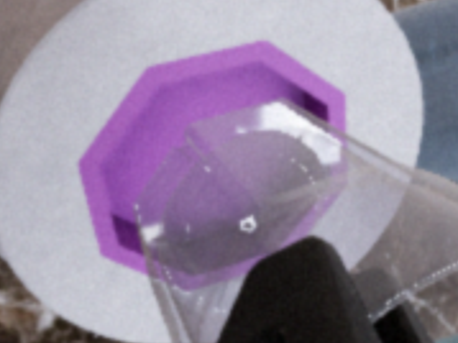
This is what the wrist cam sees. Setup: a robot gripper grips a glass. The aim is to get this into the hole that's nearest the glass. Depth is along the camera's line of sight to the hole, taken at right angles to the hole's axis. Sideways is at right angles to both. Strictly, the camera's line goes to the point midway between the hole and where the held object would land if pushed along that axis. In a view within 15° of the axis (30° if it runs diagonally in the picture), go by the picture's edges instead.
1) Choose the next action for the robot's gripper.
Swing the glass's rear end 5° to the left and 3° further from the camera, pivoting on its leading end. Shift the glass 1 mm to the left and 5 mm nearer to the camera. Then guide it straight in.

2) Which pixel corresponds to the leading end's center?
[248, 210]

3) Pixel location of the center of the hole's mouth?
[223, 176]

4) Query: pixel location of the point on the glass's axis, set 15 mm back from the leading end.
[271, 237]

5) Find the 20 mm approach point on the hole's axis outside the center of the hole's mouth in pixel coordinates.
[248, 215]

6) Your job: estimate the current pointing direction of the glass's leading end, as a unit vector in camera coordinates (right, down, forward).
[-0.44, -0.24, 0.87]

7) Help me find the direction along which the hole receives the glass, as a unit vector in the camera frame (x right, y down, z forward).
[-0.40, -0.32, 0.86]

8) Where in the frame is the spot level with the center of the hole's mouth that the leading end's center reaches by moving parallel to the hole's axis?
[233, 186]

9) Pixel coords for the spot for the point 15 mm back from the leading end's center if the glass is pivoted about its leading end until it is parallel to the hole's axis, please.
[268, 241]

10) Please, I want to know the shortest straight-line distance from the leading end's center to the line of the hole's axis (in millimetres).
5 mm
